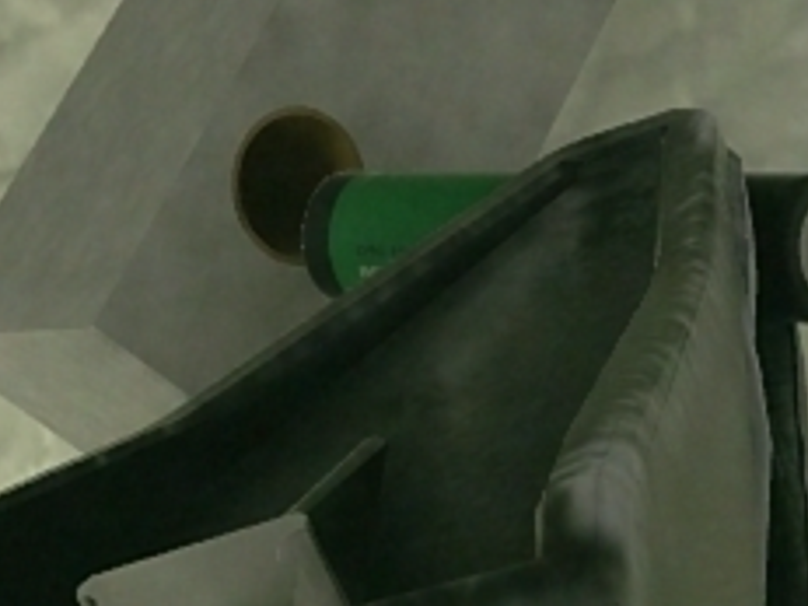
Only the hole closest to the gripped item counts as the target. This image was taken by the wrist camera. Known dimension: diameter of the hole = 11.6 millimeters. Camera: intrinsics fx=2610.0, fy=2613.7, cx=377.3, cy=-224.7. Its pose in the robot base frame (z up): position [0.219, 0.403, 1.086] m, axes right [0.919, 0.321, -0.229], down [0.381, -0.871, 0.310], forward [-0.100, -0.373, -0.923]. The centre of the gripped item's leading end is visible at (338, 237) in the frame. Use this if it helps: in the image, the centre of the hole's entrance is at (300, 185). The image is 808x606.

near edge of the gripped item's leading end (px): (295, 244)
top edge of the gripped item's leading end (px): (335, 171)
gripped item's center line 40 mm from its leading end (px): (783, 247)
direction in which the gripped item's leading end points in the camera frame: [-0.77, 0.09, 0.63]
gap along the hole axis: 9.0 mm
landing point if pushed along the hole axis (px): (279, 242)
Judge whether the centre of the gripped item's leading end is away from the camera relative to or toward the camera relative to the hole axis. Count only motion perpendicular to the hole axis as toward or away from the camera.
toward
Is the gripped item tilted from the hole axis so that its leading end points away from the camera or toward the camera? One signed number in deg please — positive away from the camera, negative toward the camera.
-17
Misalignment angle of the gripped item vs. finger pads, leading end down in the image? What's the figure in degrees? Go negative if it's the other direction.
-1
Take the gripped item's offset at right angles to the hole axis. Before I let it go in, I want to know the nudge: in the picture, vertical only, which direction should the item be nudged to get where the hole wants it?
Up
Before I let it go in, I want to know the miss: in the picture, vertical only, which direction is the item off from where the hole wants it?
Down
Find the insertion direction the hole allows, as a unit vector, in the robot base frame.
[-0.51, -0.65, -0.57]
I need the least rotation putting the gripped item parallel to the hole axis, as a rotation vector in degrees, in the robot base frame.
[5, -13, 11]
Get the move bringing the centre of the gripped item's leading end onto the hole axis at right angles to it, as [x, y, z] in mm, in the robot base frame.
[-0.4, 3.5, -3.6]
